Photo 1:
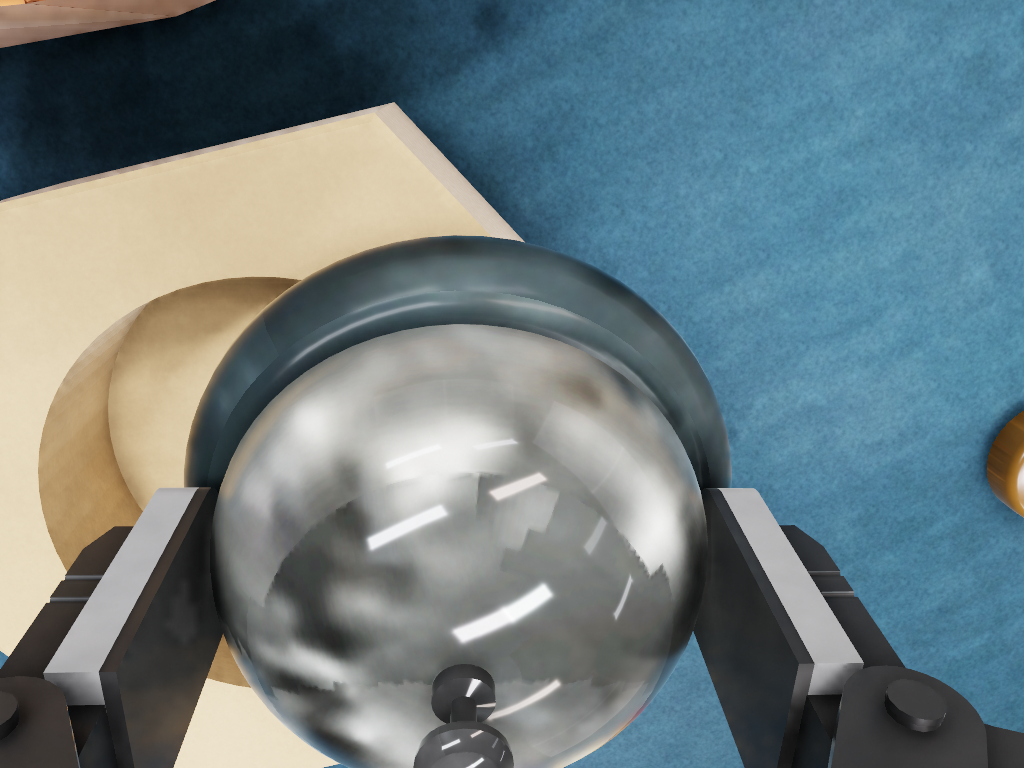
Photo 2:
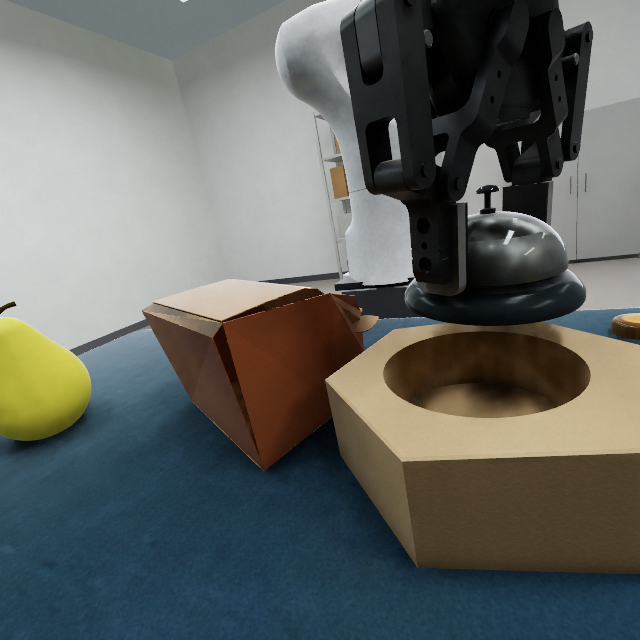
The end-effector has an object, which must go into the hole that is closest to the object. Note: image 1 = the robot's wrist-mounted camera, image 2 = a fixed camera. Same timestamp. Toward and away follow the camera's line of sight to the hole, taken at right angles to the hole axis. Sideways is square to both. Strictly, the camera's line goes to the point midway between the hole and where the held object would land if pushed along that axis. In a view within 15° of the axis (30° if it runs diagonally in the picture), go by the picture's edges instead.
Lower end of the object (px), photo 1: x=462, y=494
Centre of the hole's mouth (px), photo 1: x=278, y=502
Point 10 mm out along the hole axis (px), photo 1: x=267, y=530
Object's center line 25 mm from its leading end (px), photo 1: x=463, y=597
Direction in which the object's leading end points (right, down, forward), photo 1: [-0.06, -0.41, 0.91]
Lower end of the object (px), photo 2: x=486, y=295
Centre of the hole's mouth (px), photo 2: x=475, y=364
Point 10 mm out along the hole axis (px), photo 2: x=473, y=344
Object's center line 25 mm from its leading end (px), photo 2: x=487, y=246
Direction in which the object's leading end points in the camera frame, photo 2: [0.15, 0.93, 0.34]
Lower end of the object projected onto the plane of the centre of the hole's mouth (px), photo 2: x=488, y=335
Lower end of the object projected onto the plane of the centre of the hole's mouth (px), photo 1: x=462, y=437
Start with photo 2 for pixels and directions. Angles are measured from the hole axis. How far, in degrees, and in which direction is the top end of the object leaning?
3° to the right
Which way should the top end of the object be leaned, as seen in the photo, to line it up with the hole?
Left
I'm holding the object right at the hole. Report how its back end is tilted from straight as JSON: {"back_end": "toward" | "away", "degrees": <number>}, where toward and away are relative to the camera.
{"back_end": "toward", "degrees": 2}
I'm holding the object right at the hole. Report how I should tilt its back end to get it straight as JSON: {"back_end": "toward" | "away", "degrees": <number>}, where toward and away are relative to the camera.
{"back_end": "away", "degrees": 2}
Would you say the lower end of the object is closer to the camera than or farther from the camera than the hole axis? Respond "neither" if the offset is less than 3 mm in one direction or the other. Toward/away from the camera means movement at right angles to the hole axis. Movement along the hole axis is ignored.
Farther
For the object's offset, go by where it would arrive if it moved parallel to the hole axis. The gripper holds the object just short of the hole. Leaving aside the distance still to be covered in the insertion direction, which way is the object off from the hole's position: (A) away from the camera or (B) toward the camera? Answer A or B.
A
